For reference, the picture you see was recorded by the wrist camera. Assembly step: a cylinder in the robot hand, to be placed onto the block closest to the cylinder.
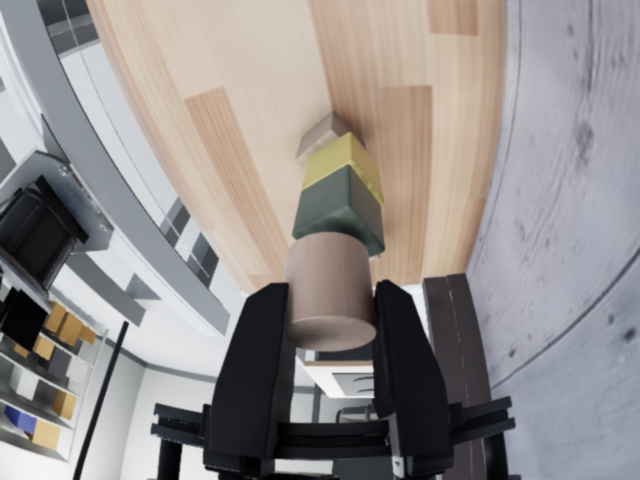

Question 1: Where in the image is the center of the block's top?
(339, 244)

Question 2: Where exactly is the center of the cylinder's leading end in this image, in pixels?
(327, 259)

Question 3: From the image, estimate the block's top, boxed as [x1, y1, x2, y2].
[289, 206, 387, 273]

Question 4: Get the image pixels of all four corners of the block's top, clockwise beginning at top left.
(289, 236), (349, 206), (387, 252), (332, 273)

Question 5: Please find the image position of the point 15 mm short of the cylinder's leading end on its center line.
(328, 297)

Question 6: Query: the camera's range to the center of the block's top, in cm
10.5 cm

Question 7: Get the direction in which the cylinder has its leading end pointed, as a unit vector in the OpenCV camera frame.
[0.00, -0.76, 0.65]

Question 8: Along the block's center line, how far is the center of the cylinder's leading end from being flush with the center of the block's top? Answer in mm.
10 mm

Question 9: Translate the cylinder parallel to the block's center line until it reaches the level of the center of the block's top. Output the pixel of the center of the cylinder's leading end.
(328, 238)

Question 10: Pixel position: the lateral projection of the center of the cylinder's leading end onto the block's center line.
(338, 266)

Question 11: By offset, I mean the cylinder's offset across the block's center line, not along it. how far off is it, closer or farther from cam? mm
closer, 4 mm

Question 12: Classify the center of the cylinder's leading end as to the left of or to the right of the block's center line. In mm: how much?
left, 4 mm

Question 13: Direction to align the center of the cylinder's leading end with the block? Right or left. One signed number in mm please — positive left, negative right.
-4

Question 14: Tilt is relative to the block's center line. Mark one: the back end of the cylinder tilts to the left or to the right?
right

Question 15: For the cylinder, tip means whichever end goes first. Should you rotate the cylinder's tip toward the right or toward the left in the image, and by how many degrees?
Toward the right, 4.1°
